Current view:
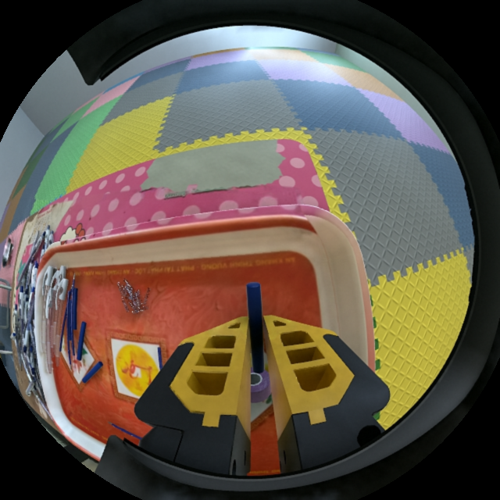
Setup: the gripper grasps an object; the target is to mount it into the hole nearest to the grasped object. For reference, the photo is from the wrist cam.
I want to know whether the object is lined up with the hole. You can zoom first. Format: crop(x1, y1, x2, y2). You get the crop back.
crop(190, 340, 310, 460)
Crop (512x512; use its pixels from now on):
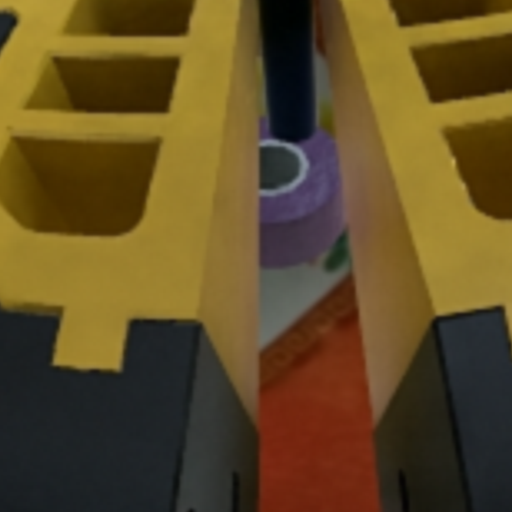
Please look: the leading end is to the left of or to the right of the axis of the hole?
Right
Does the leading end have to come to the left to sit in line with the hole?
Yes
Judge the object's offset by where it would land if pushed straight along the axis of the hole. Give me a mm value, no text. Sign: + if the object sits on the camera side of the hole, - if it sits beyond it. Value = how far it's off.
10
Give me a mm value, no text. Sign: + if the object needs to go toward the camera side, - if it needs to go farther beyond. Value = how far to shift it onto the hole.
-10
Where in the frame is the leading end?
[292, 128]
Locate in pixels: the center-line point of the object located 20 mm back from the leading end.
[286, 21]
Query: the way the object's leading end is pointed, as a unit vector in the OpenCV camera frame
[0.06, 0.98, 0.17]
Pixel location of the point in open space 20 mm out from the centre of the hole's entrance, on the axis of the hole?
[259, 87]
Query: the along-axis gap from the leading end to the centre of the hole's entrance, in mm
21 mm
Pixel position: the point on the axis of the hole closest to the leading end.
[258, 83]
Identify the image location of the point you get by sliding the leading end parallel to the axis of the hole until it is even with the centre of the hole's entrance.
[301, 209]
